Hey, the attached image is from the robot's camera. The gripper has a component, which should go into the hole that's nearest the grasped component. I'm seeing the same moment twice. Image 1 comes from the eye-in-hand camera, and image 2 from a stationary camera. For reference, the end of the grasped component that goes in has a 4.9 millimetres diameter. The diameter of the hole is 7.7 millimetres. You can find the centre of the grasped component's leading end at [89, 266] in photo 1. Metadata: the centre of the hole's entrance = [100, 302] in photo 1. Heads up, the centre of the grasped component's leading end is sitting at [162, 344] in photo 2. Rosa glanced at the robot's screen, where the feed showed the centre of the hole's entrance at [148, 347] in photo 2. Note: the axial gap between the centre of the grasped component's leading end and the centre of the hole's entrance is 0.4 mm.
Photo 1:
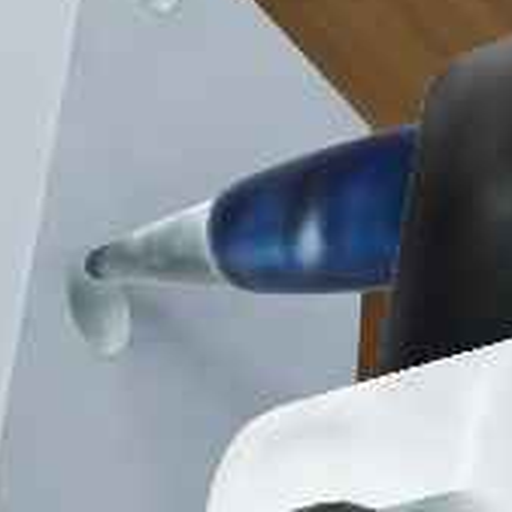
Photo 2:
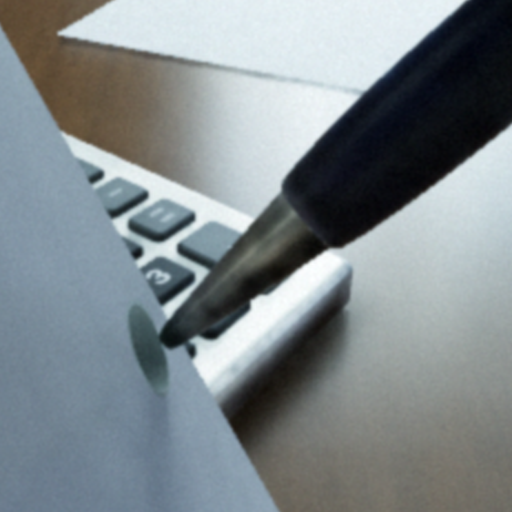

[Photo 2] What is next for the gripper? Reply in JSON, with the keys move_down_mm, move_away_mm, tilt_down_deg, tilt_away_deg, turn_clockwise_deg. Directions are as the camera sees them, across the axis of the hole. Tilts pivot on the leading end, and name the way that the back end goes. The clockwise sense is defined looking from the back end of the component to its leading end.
{"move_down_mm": -0.1, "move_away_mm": -2.8, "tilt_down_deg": 20, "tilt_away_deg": 2, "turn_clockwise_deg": 0}
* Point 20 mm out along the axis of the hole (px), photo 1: [329, 223]
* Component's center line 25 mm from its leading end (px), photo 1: [325, 225]
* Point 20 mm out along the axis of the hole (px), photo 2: [368, 264]
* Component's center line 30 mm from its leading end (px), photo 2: [421, 118]
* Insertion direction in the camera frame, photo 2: [-0.93, 0.36, 0.09]
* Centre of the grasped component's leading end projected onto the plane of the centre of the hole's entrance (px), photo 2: [158, 345]
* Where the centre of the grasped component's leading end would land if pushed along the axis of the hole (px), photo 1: [85, 268]
